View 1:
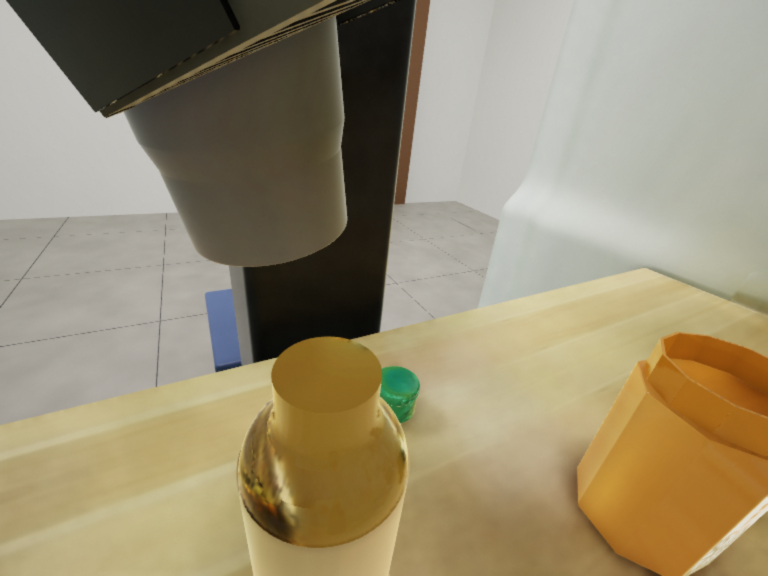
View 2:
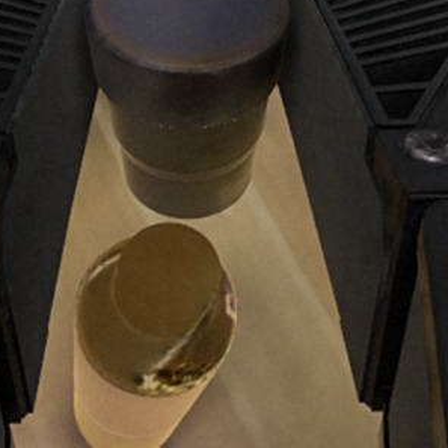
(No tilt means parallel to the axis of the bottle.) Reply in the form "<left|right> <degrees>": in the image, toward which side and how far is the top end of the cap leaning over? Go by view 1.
left 9

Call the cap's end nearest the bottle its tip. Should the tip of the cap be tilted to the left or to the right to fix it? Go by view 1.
The tip should be tilted to the left.

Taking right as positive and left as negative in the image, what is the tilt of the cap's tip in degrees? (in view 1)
9°

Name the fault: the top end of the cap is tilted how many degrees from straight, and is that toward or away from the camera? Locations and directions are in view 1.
7 degrees toward the camera

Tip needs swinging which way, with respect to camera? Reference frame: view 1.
Toward the camera.

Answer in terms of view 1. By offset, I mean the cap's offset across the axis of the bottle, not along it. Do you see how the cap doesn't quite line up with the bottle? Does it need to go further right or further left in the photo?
It needs to go further right.

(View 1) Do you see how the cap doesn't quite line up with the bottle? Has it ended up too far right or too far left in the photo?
It's ended up too far left.
